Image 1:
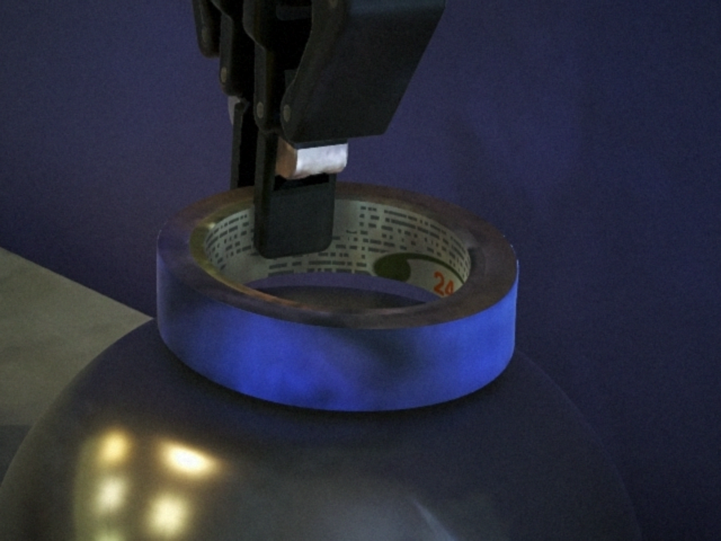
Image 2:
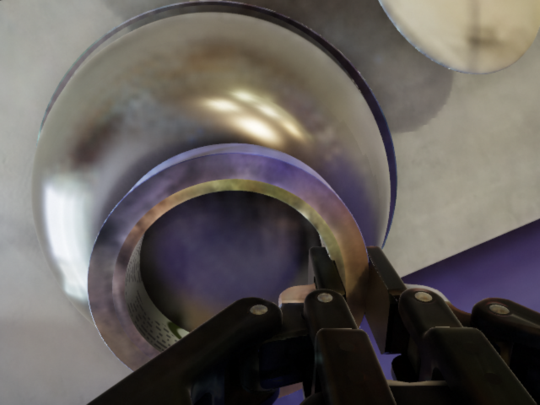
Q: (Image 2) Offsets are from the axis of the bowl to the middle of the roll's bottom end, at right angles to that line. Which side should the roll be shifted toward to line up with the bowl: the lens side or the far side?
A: the lens side
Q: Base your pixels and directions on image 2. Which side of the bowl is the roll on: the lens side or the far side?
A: the far side
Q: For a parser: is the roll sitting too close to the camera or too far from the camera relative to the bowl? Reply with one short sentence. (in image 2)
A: It is too far from the camera.
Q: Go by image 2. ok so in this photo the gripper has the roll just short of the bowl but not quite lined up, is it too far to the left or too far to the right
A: too far to the right
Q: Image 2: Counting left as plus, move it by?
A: 12.9 mm
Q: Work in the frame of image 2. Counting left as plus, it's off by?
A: -12.9 mm
